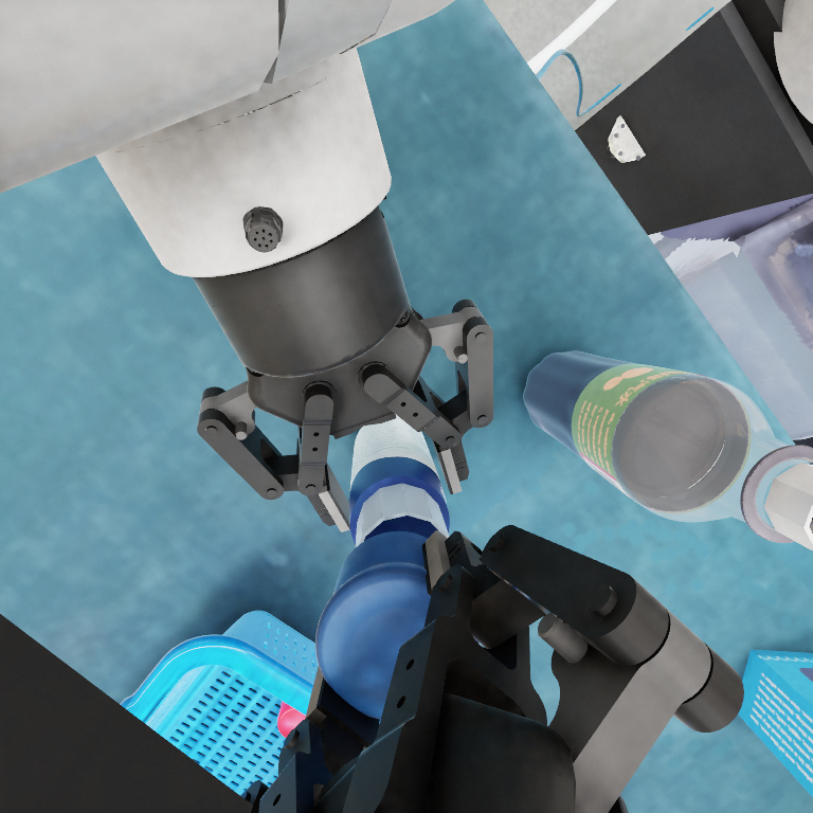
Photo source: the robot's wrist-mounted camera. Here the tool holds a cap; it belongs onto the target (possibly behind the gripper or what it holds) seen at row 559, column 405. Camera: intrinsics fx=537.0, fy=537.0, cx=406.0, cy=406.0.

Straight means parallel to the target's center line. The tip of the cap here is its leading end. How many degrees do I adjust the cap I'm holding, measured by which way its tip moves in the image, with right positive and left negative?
-3.2°

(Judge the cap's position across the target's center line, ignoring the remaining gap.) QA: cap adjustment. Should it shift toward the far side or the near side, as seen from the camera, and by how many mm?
Near side, 3 mm

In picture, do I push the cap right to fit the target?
Yes

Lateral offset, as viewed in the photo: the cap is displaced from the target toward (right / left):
Left

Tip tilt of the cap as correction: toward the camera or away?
As correction, the tip should be tilted 2.9° toward the camera.

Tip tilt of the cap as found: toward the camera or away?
As found, the tip is tilted 2.9° away from the camera.

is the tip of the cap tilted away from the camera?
yes
